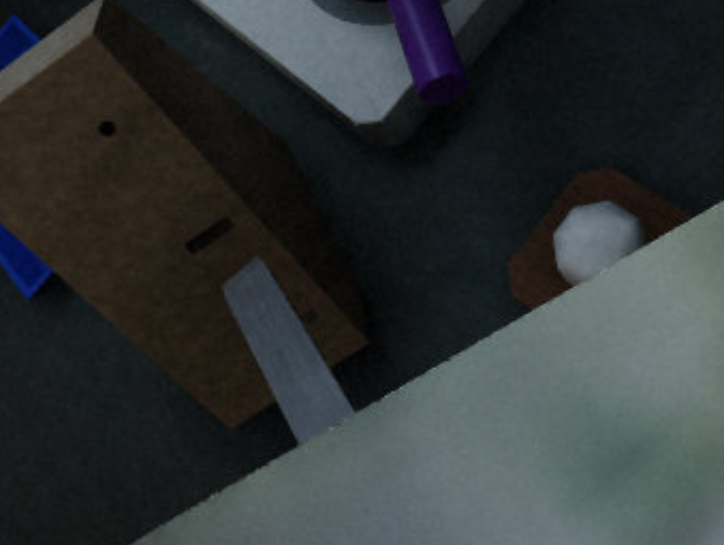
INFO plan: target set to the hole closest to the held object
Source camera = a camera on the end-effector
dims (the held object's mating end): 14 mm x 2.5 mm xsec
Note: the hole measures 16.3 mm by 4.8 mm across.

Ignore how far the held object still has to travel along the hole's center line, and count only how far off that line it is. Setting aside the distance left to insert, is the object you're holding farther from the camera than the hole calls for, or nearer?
Nearer
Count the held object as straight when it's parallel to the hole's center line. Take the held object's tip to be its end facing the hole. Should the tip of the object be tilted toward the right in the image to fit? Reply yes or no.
yes
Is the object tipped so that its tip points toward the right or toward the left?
Its tip points toward the left.
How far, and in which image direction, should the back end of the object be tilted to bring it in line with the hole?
14° to the left
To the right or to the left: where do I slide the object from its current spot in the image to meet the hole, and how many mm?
To the left, 8.5 mm
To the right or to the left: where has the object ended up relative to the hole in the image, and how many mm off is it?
To the right, 8.5 mm
